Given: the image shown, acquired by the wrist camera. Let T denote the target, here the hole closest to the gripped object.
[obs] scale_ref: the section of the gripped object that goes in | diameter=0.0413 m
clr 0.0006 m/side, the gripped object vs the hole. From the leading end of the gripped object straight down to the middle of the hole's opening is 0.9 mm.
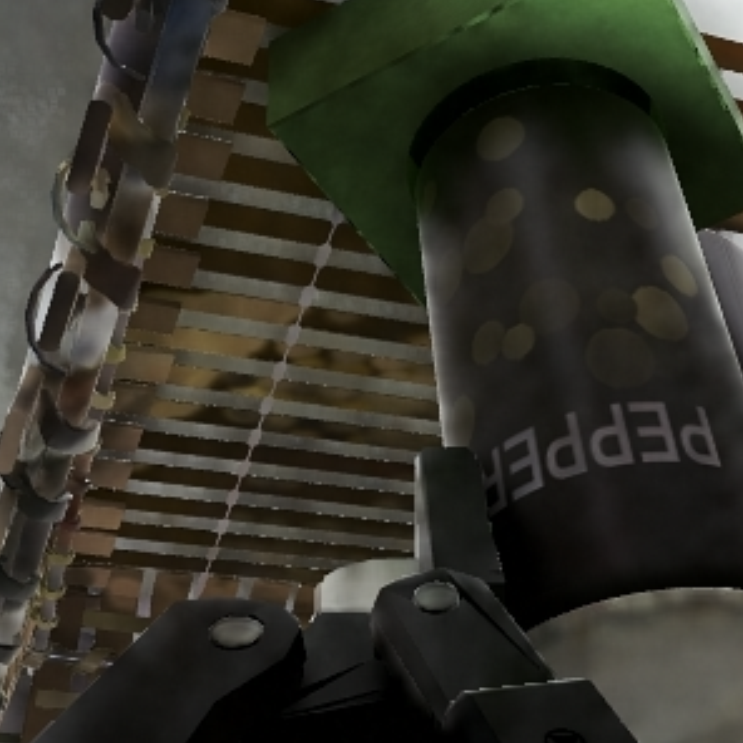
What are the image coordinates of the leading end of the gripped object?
(539, 176)

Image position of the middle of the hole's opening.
(536, 164)

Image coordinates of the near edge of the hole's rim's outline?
(514, 60)

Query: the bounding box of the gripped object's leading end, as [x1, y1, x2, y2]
[417, 78, 662, 262]

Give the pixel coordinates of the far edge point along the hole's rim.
(554, 254)

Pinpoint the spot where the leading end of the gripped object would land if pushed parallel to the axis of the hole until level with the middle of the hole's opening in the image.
(538, 172)

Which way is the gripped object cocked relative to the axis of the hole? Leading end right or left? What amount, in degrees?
Left, 1°

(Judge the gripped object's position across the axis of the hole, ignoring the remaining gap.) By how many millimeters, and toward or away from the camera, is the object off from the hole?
2 mm away from the camera.

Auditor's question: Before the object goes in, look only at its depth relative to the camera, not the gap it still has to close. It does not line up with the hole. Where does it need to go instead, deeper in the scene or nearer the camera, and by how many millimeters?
Nearer the camera, 2 mm

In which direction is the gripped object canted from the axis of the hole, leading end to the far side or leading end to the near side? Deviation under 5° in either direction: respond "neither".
neither

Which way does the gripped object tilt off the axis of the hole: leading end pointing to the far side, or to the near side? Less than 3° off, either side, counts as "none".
none

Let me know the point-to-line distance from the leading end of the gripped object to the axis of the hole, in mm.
2 mm
